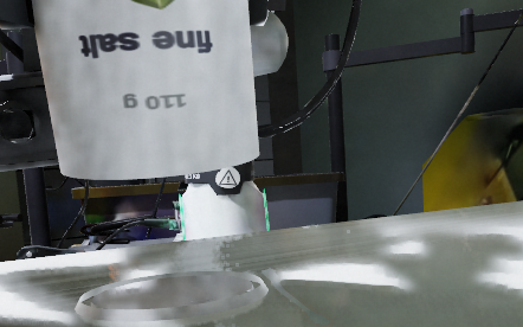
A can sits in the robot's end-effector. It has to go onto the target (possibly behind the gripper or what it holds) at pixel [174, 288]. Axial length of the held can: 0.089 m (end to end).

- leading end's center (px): (163, 160)
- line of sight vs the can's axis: 82 degrees
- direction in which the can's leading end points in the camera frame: [0.05, 0.95, 0.29]
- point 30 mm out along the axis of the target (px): (162, 148)
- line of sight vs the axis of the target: 79 degrees
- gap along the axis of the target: 27.5 mm
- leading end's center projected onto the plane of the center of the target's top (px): (174, 288)
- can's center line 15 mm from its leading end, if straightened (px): (157, 87)
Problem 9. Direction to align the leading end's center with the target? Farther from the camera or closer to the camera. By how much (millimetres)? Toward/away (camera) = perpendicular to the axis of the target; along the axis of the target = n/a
0.5 mm closer
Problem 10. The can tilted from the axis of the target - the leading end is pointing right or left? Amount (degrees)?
2 degrees right
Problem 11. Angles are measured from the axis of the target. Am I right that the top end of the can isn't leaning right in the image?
Yes
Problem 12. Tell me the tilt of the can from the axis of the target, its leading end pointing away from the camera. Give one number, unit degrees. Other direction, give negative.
10
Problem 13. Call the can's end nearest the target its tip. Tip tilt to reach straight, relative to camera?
10° toward the camera.
